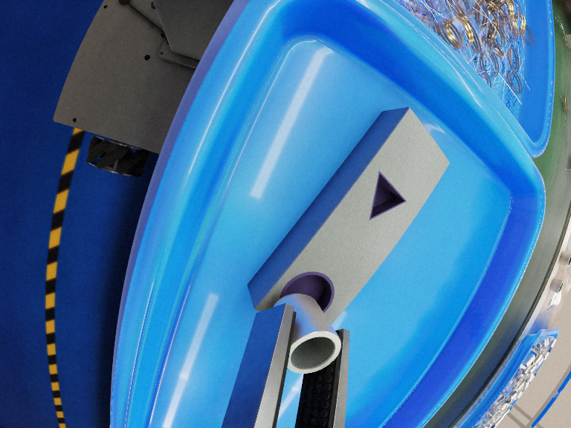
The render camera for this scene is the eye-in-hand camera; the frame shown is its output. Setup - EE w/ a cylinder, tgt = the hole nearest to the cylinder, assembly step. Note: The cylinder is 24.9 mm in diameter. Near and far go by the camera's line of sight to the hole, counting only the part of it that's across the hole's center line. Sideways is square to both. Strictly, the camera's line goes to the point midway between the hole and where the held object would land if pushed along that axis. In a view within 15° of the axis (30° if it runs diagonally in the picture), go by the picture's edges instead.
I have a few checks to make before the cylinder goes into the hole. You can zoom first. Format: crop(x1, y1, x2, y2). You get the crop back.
crop(180, 240, 350, 410)
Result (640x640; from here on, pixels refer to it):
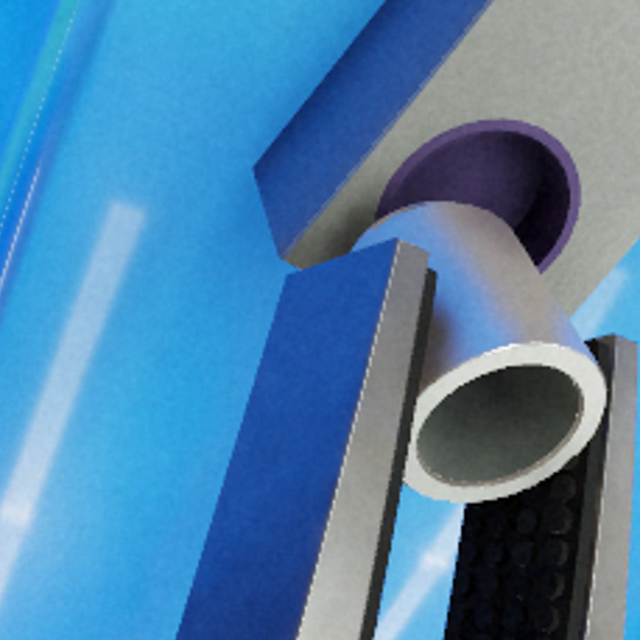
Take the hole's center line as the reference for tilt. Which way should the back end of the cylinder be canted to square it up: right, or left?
It should be canted right.
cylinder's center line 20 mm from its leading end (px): (470, 365)
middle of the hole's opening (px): (480, 217)
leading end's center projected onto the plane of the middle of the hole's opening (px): (414, 251)
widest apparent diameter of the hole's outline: 194 px
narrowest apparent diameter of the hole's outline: 154 px
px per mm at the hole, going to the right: 7.5
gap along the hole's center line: 4 mm
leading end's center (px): (422, 266)
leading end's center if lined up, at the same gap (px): (489, 231)
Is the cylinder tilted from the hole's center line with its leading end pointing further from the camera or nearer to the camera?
nearer
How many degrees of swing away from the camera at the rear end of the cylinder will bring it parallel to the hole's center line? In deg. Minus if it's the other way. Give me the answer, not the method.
-3
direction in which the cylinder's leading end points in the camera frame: [-0.25, -0.29, 0.92]
